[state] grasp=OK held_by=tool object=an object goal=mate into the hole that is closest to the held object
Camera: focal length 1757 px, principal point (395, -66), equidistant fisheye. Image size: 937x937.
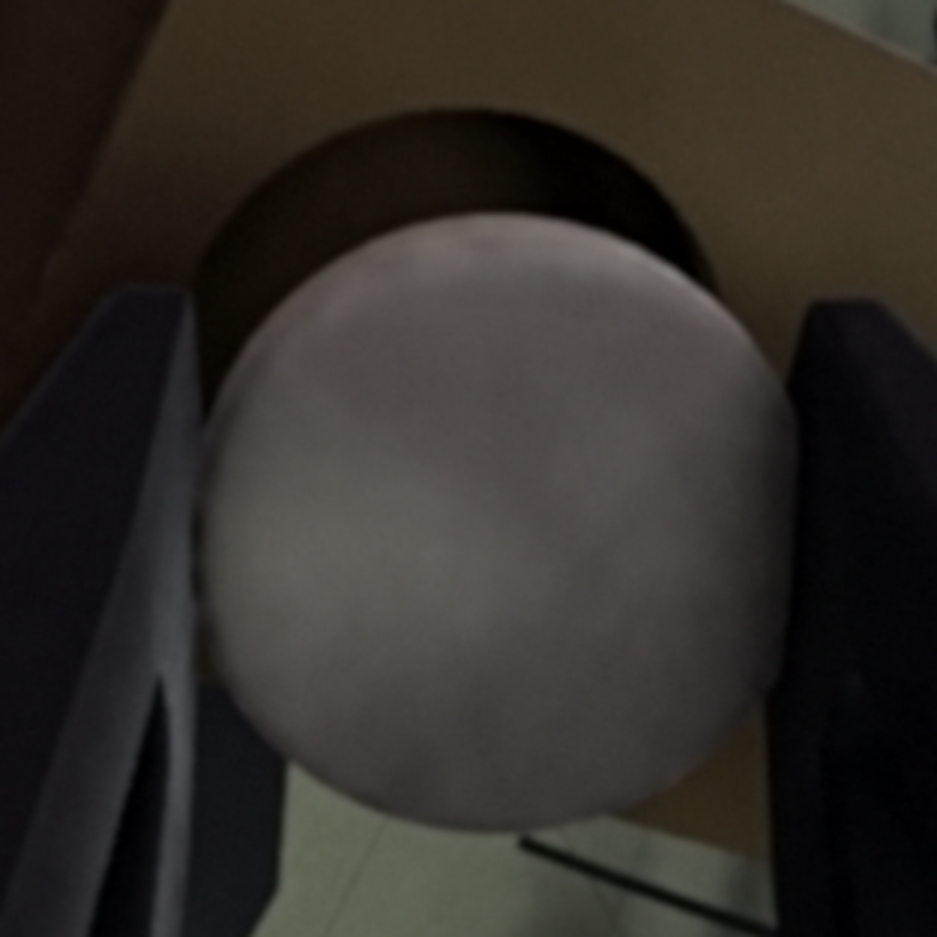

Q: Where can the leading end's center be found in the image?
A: (490, 491)
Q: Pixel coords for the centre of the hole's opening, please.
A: (453, 383)
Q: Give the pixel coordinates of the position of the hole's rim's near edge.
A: (378, 118)
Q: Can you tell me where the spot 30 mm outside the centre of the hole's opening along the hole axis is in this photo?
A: (543, 701)
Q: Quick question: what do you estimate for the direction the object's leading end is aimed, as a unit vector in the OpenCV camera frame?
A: [-0.01, 0.07, 1.00]
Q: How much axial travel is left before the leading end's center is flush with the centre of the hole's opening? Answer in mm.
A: 5 mm
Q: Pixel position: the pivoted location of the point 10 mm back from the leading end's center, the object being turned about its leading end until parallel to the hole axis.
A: (519, 589)
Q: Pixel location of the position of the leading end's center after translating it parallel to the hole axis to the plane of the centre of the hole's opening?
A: (480, 454)
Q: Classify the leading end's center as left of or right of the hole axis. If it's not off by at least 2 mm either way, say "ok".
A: ok
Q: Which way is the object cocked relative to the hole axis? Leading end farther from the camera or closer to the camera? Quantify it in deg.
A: 10° farther
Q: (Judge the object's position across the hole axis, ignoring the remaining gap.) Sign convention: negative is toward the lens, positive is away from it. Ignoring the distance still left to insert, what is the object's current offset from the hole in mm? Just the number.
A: 4
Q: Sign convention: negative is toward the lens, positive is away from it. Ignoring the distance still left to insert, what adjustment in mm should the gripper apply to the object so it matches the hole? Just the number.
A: -4
